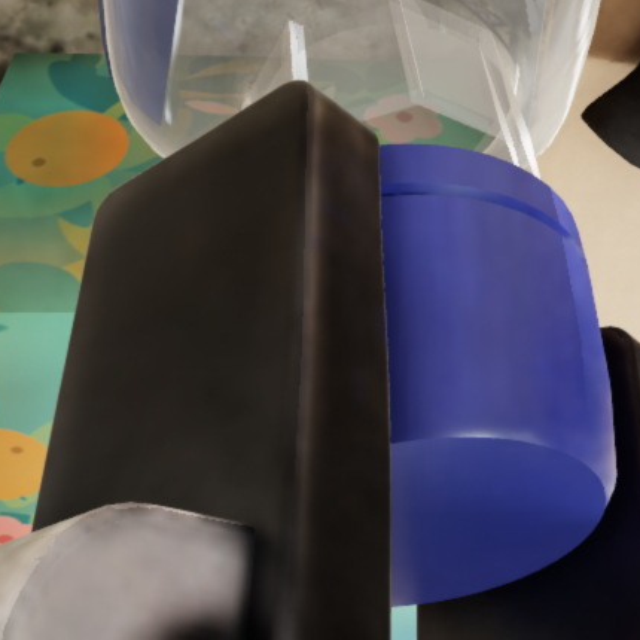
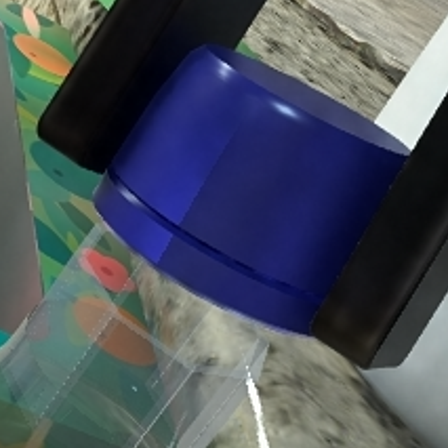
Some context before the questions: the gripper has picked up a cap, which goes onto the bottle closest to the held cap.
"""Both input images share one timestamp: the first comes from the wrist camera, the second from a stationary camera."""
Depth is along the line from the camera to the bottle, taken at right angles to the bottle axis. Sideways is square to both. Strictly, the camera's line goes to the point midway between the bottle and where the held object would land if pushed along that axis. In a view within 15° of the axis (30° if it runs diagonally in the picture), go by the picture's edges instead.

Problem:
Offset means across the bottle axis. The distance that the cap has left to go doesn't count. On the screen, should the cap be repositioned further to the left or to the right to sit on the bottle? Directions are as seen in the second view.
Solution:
It should be repositioned further to the left.
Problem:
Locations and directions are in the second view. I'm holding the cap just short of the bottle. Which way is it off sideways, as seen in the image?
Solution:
Right.
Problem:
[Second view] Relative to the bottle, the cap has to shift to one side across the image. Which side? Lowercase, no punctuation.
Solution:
left
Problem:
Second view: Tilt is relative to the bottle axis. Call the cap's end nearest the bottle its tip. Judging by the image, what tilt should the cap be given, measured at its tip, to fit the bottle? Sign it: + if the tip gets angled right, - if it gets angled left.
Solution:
-7°
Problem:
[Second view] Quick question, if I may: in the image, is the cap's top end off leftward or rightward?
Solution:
It is off 7° leftward.
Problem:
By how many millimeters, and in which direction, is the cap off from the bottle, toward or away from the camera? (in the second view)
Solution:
2 mm away from the camera
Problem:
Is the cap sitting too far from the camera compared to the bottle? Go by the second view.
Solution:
Yes
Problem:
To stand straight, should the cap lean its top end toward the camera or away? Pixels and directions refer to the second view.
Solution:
toward
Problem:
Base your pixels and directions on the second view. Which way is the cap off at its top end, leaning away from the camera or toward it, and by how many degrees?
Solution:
Away from the camera, 9°
